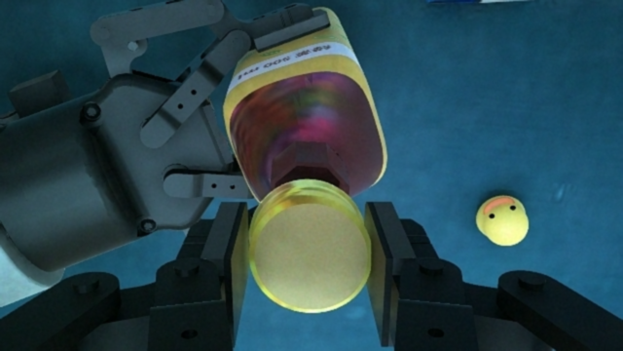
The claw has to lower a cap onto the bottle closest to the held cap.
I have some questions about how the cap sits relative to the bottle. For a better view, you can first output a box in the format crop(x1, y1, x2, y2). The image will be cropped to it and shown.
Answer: crop(200, 80, 430, 310)
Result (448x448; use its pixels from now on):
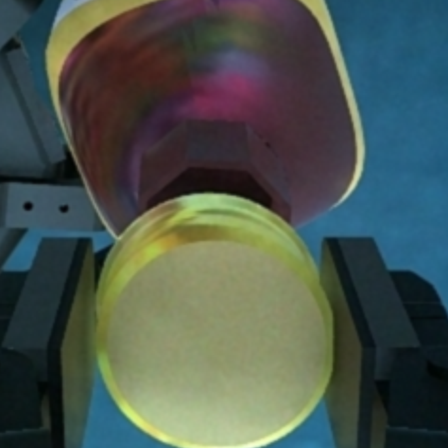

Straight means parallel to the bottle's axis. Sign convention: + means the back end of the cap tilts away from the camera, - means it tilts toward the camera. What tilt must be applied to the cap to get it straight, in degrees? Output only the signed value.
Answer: +15
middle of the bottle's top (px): [212, 231]
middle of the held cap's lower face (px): [209, 301]
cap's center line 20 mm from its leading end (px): [212, 339]
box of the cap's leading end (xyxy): [97, 192, 320, 407]
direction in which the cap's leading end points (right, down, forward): [-0.03, -0.15, 0.99]
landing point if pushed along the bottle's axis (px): [206, 228]
